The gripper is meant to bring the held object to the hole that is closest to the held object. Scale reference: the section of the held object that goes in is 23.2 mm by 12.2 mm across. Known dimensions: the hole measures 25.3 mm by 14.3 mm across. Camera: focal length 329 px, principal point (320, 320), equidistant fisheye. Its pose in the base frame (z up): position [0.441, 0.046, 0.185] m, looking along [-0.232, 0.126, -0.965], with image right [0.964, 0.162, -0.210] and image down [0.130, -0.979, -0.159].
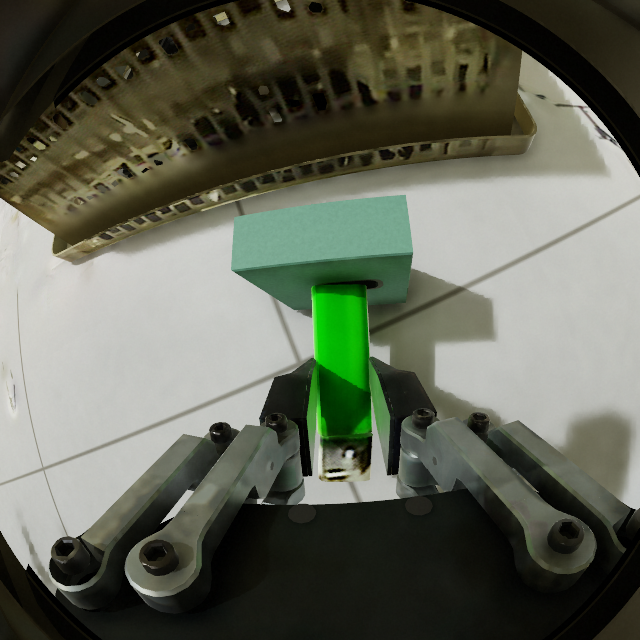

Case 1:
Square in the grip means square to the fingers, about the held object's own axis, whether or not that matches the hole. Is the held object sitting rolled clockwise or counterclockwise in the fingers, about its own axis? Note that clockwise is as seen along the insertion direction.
clockwise

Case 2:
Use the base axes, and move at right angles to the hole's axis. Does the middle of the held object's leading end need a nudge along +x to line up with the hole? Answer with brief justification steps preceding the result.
Move right ≈ 4.7 mm, along [0.97, 0.19, -0.13]
Move to the far side ≈ 6.3 mm, along [-0.13, -0.02, -0.99]
x: 4.7 × 0.97 + 6.3 × -0.13 = 3.7 mm
=> yes

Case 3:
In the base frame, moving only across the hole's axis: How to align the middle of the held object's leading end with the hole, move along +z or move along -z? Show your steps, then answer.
Move right ≈ 4.7 mm, along [0.97, 0.19, -0.13]
Move to the far side ≈ 6.3 mm, along [-0.13, -0.02, -0.99]
z: 4.7 × -0.13 + 6.3 × -0.99 = -6.8 mm
=> -z

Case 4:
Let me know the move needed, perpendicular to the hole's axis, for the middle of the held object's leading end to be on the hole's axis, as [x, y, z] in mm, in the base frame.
[3.8, 0.7, -6.9]

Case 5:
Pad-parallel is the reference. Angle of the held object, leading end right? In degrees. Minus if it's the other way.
1

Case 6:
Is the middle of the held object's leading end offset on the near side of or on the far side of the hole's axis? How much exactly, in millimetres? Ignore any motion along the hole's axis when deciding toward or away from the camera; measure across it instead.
near side, 6.3 mm

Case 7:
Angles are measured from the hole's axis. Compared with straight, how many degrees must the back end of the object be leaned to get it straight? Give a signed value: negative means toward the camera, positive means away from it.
-6°

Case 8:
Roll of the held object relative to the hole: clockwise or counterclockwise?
clockwise

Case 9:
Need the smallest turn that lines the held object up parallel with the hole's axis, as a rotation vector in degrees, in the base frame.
[-6, -1, 1]

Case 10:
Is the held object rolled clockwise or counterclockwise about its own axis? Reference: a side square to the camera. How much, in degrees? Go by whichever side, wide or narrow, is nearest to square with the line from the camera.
clockwise, 9°

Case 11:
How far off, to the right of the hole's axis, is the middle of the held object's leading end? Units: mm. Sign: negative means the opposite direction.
-4.7

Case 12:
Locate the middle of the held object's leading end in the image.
(338, 287)

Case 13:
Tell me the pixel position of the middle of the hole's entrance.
(349, 286)

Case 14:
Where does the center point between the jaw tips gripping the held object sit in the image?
(342, 363)

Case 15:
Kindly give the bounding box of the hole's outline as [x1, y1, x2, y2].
[321, 280, 378, 291]

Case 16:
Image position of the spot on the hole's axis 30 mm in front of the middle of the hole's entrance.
(352, 354)

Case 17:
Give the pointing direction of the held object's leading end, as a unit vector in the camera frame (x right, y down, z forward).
[-0.03, -1.00, 0.07]

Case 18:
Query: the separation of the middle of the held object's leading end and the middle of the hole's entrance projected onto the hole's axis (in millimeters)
2.0 mm

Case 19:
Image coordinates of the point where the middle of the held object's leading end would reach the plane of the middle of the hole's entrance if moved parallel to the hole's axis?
(338, 282)

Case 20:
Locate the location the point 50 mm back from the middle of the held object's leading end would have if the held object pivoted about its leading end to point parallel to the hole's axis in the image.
(342, 407)
